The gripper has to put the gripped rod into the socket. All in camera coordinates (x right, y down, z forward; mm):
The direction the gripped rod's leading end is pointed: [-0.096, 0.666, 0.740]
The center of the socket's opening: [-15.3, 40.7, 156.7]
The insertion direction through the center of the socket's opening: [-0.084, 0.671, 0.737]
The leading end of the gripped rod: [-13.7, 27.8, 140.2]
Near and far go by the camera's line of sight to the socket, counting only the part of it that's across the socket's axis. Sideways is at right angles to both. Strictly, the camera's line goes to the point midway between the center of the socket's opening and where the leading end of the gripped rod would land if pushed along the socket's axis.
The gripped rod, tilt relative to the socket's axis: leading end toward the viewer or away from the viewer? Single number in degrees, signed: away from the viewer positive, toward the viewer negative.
0
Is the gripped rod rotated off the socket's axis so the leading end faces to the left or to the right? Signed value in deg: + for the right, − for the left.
-1
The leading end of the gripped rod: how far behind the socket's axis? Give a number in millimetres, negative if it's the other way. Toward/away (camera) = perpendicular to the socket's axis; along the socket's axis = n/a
-2
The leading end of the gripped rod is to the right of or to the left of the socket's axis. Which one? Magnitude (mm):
0 mm
